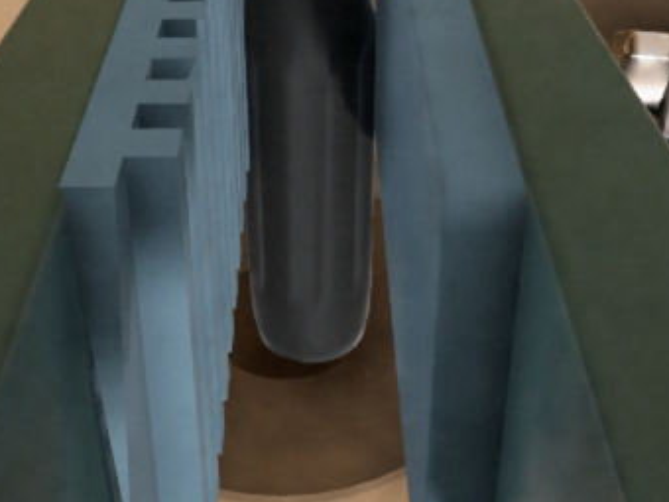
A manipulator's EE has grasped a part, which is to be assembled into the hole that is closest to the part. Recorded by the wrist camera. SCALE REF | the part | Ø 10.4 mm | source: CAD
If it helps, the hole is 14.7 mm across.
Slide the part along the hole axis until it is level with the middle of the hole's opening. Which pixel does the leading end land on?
(312,352)
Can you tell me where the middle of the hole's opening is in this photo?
(287,316)
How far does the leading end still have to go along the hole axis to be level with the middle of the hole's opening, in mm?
2.5 mm
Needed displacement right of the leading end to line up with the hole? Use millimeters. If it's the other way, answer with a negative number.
-2.2
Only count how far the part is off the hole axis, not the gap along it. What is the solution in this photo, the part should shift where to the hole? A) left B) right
A
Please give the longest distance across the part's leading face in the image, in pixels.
106 px
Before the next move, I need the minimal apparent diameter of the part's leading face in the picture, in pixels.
75 px
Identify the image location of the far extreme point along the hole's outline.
(286,261)
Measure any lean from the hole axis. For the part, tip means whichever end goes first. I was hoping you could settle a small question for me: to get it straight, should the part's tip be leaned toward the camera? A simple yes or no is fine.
No
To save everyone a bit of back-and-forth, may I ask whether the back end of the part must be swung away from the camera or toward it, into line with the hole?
Toward
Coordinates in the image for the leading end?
(311,333)
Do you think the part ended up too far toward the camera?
Yes
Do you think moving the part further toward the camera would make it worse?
Yes
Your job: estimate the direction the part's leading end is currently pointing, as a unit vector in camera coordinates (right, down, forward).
[0.02, 0.85, 0.52]
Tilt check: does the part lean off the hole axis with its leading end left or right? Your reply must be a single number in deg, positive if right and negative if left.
0
